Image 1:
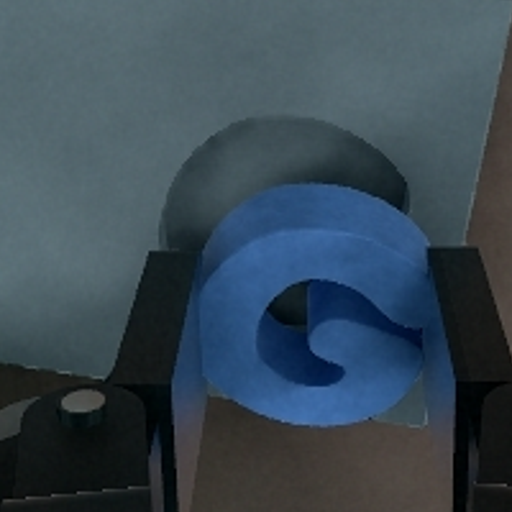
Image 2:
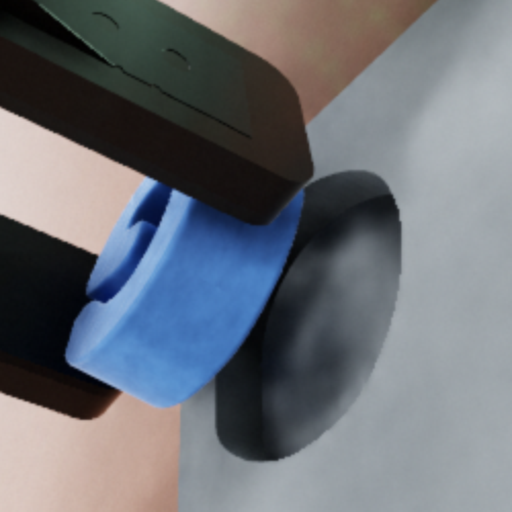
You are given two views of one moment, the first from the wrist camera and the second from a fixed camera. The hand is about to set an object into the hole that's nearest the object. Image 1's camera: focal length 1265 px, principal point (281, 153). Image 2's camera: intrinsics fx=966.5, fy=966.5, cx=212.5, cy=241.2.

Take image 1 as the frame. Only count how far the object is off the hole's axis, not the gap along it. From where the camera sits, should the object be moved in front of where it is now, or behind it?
in front
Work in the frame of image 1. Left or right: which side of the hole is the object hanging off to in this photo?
right
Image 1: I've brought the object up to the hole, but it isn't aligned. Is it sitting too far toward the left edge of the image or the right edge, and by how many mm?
The right edge, 4.2 mm
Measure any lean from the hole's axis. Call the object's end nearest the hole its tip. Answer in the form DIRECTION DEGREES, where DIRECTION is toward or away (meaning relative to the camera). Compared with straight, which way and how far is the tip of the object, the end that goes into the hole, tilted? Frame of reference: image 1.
toward 12
